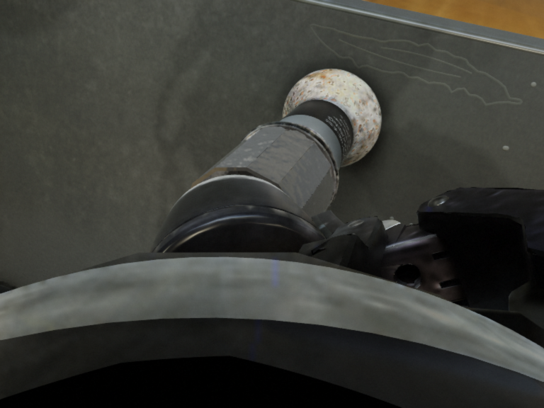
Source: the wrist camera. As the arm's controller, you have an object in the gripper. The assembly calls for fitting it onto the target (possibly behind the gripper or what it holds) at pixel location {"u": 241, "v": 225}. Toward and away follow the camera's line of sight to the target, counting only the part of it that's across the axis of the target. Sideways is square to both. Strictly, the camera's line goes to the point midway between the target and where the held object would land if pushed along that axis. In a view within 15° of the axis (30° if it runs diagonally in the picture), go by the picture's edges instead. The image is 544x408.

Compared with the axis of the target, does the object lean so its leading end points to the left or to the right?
left
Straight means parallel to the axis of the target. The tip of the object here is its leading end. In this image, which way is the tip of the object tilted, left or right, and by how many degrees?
Left, 17 degrees
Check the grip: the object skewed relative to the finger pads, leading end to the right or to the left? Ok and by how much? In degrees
0°
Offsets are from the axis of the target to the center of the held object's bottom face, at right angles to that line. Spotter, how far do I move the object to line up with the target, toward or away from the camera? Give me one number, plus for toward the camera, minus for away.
-5 mm
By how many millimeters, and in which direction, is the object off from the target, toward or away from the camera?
5 mm toward the camera
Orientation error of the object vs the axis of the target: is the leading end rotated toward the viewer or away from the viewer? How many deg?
away, 23°
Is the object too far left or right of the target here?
right
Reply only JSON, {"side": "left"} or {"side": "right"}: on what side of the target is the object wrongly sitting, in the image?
{"side": "right"}
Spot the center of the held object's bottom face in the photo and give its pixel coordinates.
(234, 242)
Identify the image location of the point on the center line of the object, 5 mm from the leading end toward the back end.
(235, 248)
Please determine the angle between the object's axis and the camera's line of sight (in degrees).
24°
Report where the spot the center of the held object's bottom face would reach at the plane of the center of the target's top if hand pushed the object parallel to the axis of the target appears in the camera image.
(252, 221)
